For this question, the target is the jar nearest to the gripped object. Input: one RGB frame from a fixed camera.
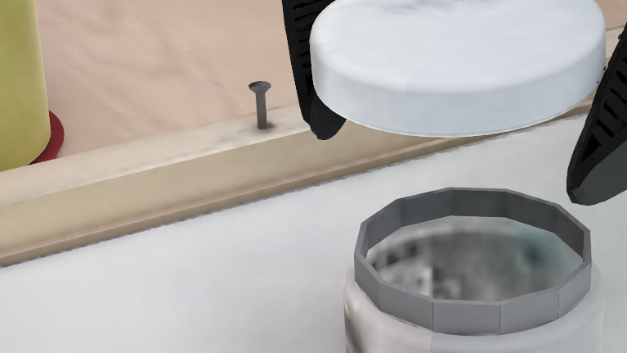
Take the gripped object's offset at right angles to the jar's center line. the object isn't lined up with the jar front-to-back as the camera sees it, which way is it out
forward, toward the camera
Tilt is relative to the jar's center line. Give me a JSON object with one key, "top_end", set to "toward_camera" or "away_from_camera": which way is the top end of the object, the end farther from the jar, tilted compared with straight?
{"top_end": "toward_camera"}
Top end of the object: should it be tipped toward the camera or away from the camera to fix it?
away
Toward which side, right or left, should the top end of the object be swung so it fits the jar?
right
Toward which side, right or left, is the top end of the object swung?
left
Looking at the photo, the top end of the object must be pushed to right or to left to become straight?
right
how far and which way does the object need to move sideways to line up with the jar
3.5 mm right
